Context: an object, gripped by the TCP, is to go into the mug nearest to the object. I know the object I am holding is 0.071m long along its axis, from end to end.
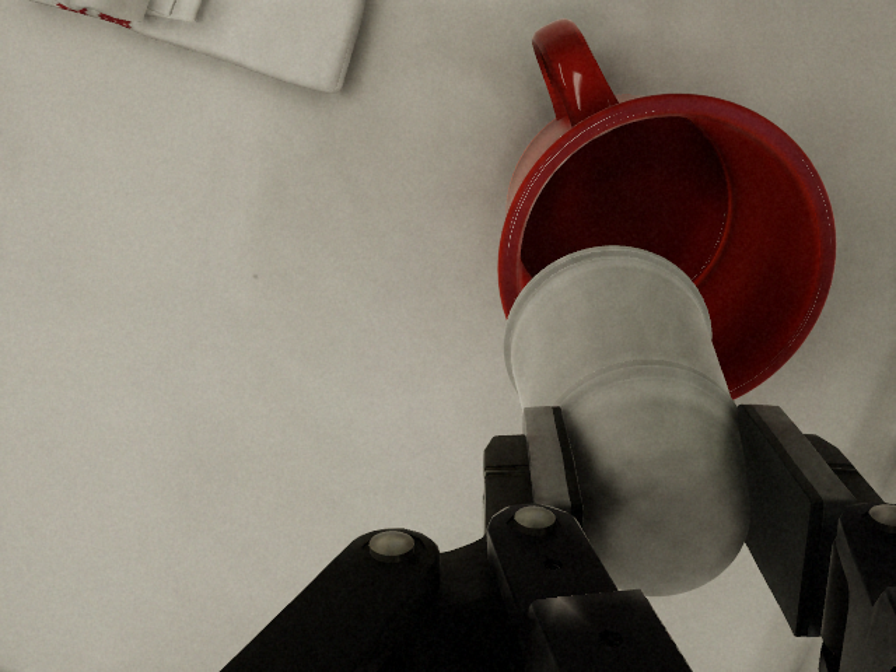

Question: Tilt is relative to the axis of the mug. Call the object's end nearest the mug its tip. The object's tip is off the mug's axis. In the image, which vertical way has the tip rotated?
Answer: Up

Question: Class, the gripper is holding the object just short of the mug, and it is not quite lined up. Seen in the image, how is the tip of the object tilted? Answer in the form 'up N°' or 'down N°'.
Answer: up 6°

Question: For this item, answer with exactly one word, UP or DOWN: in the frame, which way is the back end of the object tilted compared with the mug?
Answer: DOWN

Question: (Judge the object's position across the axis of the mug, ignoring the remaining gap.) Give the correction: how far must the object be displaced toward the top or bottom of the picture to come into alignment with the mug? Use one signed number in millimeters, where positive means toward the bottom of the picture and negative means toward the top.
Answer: -4 mm

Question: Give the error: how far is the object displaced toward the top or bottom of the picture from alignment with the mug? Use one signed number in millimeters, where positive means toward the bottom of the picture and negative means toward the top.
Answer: +4 mm

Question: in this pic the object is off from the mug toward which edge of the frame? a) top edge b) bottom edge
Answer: b

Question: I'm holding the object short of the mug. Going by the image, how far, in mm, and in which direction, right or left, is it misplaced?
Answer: 24 mm, left

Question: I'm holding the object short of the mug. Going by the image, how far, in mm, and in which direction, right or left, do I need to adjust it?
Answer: 24 mm, right
